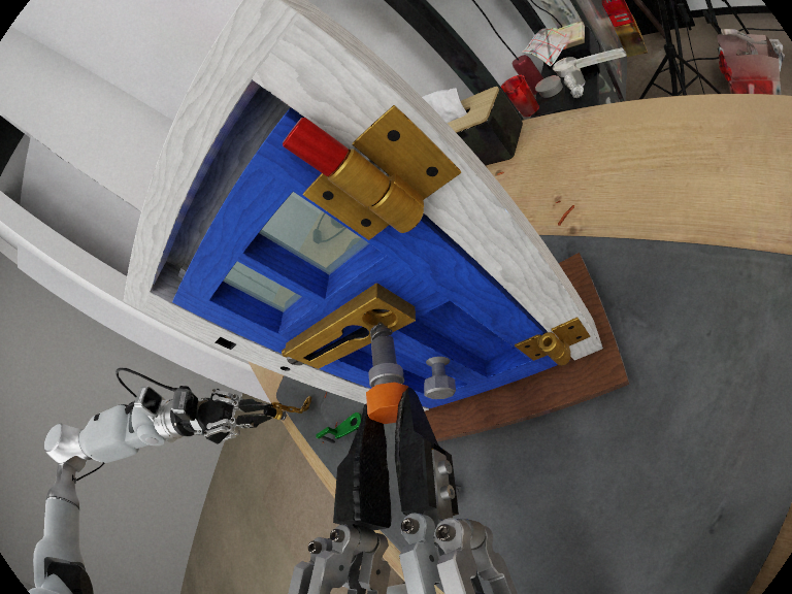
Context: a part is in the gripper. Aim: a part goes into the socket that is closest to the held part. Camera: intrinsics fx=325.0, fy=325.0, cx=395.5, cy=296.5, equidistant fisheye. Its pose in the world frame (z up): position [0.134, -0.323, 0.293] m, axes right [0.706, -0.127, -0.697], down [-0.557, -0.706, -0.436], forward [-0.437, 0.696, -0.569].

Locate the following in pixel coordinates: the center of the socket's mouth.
(380, 318)
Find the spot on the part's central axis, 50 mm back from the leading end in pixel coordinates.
(389, 405)
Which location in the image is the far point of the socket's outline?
(379, 327)
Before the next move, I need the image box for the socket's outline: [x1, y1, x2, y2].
[364, 309, 396, 327]
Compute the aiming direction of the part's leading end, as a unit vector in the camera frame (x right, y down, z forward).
[-0.12, -0.72, 0.69]
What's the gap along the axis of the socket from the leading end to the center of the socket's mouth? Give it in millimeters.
1.5 mm
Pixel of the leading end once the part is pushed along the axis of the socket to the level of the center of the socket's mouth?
(380, 320)
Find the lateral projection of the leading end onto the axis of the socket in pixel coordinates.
(380, 320)
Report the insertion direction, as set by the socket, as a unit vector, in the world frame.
[0.18, 0.98, 0.00]
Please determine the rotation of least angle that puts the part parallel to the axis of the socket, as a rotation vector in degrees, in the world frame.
[0, 0, -9]
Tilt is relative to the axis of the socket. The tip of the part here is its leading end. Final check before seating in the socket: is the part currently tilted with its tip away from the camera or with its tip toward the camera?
It is tilted with its tip 7° away from the camera.
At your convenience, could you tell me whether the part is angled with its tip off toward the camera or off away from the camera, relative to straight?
Away
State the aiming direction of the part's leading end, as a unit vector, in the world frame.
[0.02, 1.00, 0.00]
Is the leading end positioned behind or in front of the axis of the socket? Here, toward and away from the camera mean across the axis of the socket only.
behind
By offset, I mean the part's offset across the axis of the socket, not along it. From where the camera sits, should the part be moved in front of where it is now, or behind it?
in front
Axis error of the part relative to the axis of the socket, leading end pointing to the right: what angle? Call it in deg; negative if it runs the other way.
-6
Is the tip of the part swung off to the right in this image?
No.
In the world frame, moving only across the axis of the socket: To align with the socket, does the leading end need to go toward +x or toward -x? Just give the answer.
+x
